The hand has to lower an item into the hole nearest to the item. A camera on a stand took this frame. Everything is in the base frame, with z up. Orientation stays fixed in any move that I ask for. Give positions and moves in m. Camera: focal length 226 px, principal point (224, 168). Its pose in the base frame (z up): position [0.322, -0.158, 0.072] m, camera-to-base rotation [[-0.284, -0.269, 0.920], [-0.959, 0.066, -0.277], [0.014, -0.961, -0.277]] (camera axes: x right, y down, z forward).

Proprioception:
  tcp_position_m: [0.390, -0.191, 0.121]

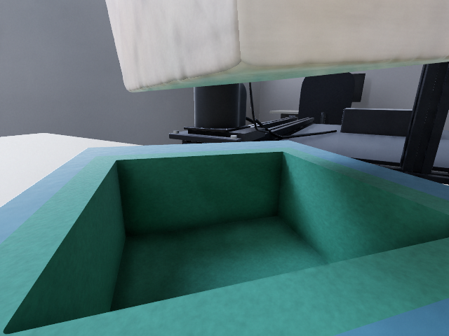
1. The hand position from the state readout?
[0.390, -0.191, 0.121]
